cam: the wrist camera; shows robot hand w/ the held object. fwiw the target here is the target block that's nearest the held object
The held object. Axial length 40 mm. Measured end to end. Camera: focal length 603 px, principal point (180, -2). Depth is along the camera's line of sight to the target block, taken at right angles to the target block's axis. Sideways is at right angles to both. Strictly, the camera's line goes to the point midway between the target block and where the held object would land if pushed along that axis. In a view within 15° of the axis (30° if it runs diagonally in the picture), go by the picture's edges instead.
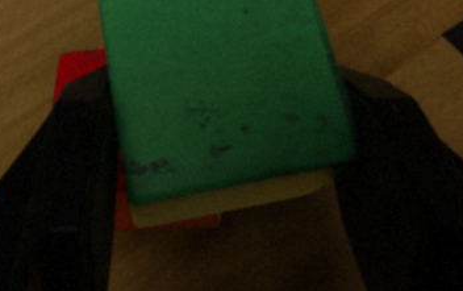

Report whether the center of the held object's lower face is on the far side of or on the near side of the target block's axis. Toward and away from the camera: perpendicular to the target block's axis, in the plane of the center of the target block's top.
Near side

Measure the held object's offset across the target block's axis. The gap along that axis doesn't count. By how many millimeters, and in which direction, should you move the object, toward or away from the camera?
17 mm away from the camera

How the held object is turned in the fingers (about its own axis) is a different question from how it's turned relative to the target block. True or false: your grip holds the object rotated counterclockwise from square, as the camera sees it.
True

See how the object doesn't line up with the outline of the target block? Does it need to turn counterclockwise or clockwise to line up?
clockwise

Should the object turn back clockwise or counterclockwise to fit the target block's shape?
clockwise

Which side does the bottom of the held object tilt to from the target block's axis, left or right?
Left

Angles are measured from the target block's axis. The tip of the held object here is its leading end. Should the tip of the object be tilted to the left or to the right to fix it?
The tip should be tilted to the right.

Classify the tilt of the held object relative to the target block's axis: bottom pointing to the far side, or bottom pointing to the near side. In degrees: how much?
12.5 degrees to the far side

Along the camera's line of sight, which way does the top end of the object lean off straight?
Toward the camera

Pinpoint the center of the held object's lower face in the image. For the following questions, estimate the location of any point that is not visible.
(206, 123)

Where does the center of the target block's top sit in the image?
(123, 112)

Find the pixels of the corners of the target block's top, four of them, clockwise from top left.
(57, 50), (199, 37), (203, 186), (38, 195)

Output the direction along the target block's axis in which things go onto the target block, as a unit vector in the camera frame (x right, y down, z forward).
[0.17, 0.55, 0.82]

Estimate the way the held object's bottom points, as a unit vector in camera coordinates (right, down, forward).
[-0.04, 0.44, 0.90]

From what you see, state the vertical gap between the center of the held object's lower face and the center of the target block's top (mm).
8

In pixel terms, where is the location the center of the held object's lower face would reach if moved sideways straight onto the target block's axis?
(115, 99)

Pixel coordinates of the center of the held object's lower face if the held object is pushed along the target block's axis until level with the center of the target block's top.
(210, 135)

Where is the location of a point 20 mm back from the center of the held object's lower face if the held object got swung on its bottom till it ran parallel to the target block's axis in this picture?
(193, 86)
